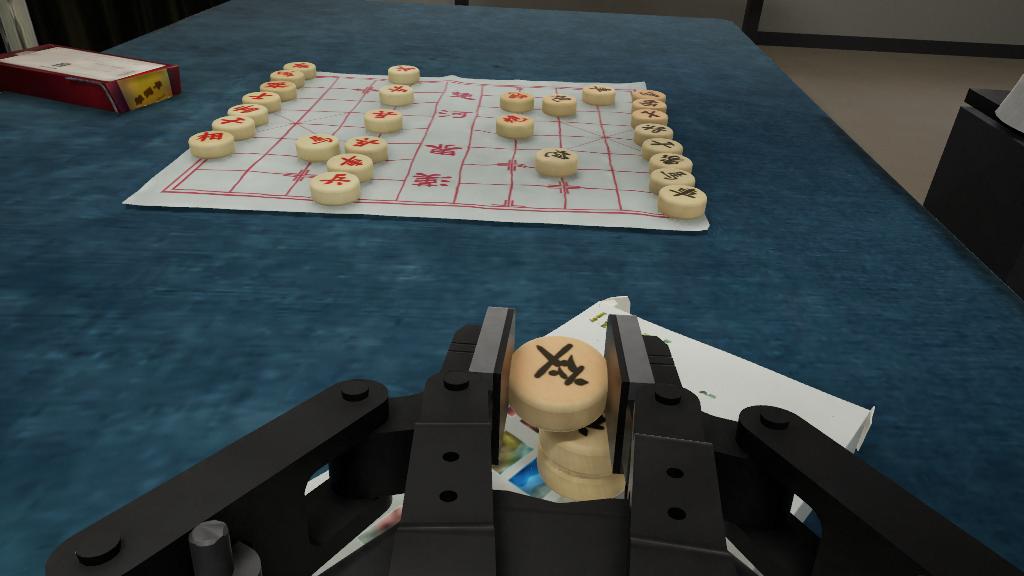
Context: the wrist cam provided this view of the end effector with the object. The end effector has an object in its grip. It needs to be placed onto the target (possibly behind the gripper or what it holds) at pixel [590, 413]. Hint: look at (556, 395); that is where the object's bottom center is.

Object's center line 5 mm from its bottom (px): (557, 381)
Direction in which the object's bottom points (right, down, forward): [-0.01, 0.79, 0.61]
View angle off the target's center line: 49°
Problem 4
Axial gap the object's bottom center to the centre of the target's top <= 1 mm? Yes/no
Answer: No
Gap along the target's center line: 4.8 mm
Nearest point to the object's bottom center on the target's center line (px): (592, 399)
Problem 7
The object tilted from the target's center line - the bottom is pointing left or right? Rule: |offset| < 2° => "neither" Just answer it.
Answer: neither
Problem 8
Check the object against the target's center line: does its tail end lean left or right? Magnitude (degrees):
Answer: 0°
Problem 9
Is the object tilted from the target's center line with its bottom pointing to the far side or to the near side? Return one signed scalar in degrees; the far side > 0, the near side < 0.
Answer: 6
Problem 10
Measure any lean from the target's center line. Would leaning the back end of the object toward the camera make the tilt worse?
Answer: Yes
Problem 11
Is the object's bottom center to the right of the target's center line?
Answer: No
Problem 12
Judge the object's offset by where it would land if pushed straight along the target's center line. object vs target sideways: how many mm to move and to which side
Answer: 9.0 mm, right
